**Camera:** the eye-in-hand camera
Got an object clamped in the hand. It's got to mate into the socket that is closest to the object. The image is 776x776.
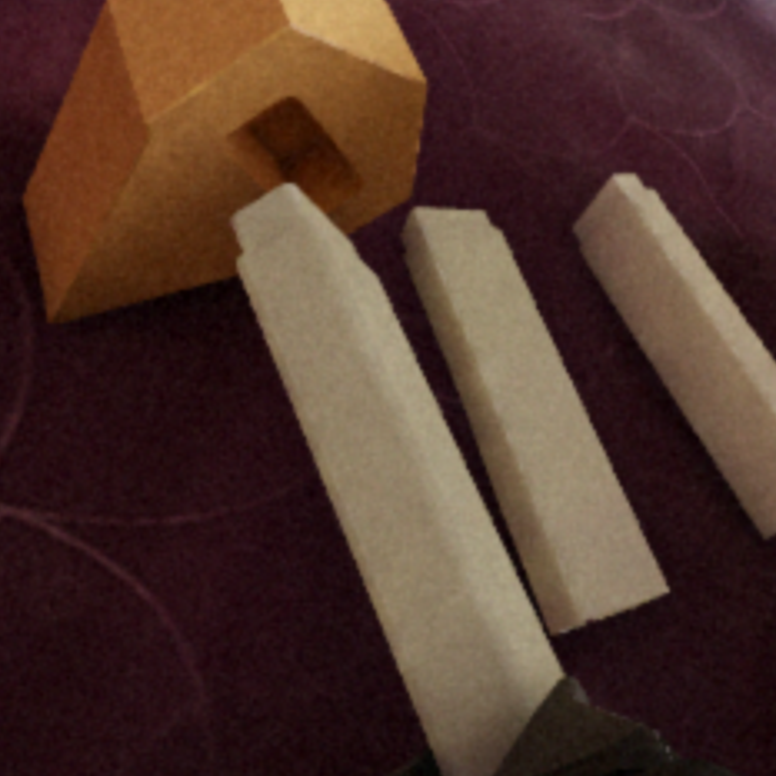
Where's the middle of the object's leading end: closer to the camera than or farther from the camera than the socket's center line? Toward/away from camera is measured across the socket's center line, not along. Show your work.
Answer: Leading end at (296, 234), socket at (299, 166)
Gap along the axis ≈ 25.0 mm
Pushed straight in, it lands at (267, 156)
Its miss has a component of 20.1 px closer to the camera
Scale that way ≈ 3.04 px/mm
Offset = 20.1 / 3.04 = 6.6 mm
=> closer

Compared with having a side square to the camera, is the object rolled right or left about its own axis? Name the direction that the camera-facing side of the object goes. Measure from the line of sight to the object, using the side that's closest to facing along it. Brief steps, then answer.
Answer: Across its leading end, its midline runs from (268, 251) to (325, 216)
Square to the camera, that would run from (264, 247) to (328, 221)
So it's rolled about 16° left
=> left

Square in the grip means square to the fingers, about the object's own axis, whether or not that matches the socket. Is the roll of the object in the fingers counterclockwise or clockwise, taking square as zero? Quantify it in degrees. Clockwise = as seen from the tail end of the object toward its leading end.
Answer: clockwise, 1°

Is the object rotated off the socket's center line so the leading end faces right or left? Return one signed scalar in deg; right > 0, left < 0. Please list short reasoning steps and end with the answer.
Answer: Leading end at (296, 234)
50 mm back along its center line: (377, 418)
If it were straight, that would be at (366, 416)
The difference has a component of 9.6 px right
At about 4.71 px/mm, that's 9.6 / 4.71 = 2.0 mm
Its tail end leans asin(2.0 / 50) = 2° that way, so its leading end points left
=> -2

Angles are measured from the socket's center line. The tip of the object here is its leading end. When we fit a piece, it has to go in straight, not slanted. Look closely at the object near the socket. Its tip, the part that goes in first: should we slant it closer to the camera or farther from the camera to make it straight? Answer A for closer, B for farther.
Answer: B

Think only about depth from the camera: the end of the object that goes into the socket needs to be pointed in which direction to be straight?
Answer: Away from the camera

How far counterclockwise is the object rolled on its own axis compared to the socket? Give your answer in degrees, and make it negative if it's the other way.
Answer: -1
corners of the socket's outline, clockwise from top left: (215, 142), (293, 90), (369, 187), (304, 227)
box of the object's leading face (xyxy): [226, 179, 354, 277]
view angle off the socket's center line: 46°
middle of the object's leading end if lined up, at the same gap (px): (329, 241)
